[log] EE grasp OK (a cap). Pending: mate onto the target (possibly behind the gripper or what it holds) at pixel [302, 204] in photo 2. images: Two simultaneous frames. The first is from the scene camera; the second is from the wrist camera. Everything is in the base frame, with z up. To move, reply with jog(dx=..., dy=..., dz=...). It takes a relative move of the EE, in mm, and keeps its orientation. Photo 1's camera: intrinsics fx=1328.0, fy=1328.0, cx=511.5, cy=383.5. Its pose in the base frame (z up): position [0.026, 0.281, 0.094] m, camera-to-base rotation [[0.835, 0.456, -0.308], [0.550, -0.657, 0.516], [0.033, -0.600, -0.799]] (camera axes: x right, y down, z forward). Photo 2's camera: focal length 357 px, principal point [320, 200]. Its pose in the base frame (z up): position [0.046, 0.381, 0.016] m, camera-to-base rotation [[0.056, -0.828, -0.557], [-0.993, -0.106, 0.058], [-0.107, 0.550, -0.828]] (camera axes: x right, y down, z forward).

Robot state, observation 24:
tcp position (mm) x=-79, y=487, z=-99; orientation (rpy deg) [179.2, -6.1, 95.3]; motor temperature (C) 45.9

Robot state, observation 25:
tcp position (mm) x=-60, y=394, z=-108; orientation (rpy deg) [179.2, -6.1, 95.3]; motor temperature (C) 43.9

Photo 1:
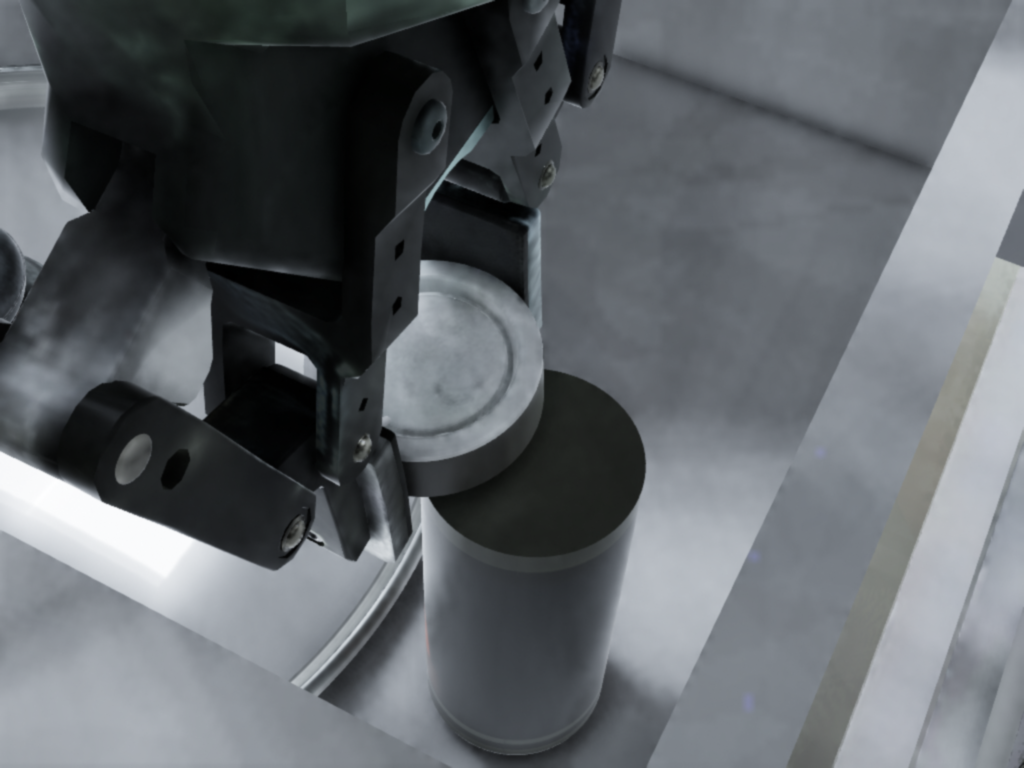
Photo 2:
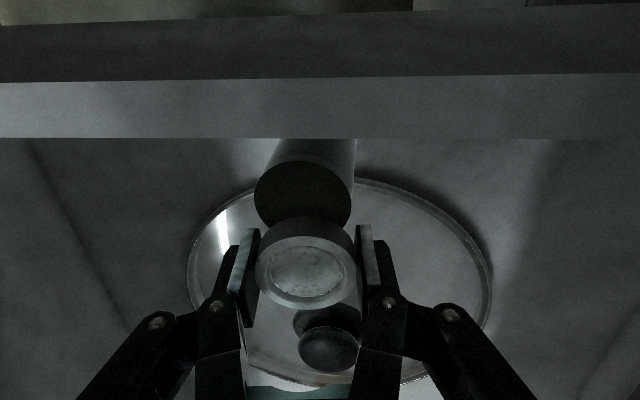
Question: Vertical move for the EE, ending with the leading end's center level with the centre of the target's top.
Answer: jog(dx=0, dy=0, dz=-8)
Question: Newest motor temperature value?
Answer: 43.9 C
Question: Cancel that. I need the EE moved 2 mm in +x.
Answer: jog(dx=2, dy=0, dz=0)
